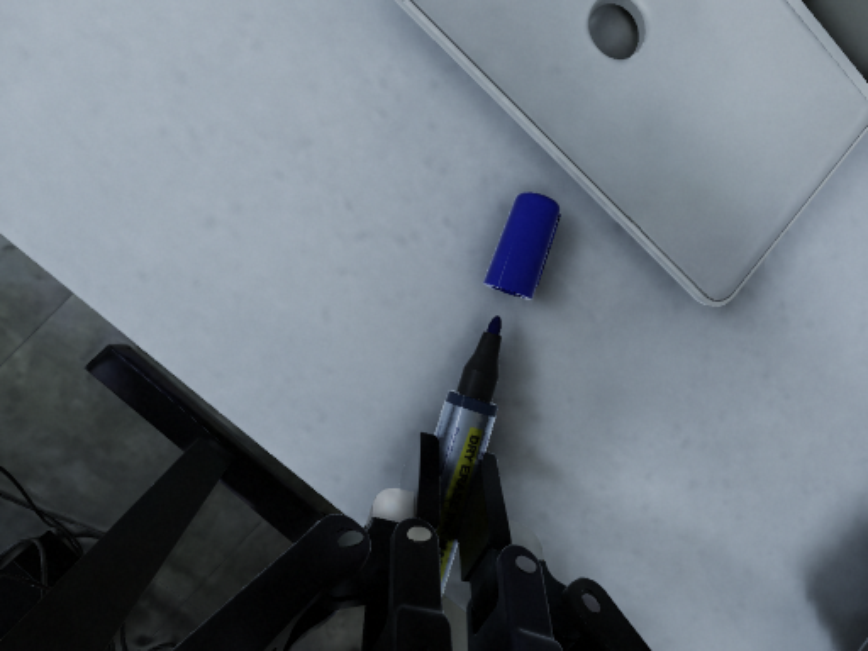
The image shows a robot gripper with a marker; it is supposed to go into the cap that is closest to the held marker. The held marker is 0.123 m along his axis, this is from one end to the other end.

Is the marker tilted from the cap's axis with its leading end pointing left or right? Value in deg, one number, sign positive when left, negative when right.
2
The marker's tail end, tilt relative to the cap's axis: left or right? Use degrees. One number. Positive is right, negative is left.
2
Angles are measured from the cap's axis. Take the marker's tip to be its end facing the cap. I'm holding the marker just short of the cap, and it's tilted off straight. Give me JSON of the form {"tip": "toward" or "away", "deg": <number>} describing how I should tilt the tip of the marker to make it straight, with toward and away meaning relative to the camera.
{"tip": "toward", "deg": 7}
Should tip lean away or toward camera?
toward
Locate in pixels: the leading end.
[498, 315]
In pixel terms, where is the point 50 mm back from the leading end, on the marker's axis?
[456, 452]
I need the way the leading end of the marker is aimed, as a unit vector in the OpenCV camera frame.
[0.30, -0.95, 0.09]
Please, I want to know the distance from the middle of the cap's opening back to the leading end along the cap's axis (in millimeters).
9.1 mm
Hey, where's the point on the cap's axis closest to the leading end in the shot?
[498, 315]
